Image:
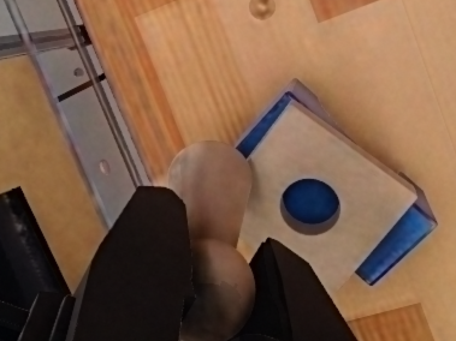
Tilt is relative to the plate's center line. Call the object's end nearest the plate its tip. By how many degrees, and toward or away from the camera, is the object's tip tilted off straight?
3 degrees, toward the camera.

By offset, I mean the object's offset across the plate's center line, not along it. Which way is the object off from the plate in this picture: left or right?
left

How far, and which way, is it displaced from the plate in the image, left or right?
29.4 mm left

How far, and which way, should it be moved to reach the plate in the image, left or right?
29.4 mm right

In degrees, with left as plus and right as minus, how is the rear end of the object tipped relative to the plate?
-13°

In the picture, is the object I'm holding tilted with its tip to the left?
Yes
